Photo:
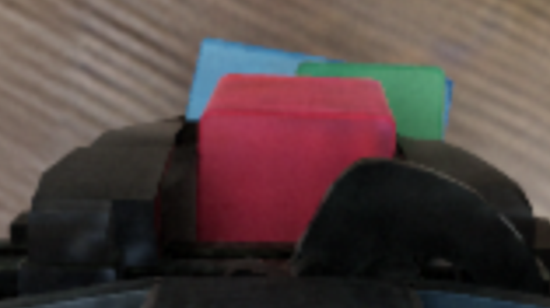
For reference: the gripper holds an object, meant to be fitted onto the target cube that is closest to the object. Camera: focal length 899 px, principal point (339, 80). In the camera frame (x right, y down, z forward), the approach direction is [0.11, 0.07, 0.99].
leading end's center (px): (295, 155)
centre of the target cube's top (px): (366, 138)
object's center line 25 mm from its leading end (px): (295, 199)
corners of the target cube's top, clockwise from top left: (293, 59), (446, 64), (440, 220), (286, 212)
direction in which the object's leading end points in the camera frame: [-0.05, -0.19, 0.98]
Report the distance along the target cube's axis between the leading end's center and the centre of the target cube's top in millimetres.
Unclear from nearly end-on: roughly 0 to 16 mm. A look from the side would settle it.
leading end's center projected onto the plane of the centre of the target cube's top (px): (302, 154)
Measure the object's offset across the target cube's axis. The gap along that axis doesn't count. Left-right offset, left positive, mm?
12.4 mm
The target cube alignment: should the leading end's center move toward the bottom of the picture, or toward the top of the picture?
up
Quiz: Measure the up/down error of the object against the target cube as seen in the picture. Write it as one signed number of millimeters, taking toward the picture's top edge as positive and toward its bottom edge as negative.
-3.1 mm
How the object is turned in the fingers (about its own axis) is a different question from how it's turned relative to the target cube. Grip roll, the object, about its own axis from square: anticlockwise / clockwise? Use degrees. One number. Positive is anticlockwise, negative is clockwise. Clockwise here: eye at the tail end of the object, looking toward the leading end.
-2
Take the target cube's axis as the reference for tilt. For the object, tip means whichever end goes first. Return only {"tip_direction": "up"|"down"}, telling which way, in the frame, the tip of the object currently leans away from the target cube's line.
{"tip_direction": "up"}
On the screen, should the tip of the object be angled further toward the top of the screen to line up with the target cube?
No
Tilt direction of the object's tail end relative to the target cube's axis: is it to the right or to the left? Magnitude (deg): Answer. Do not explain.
right, 8 deg
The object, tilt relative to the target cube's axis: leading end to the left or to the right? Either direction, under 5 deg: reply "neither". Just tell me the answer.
left
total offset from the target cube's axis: 12.7 mm
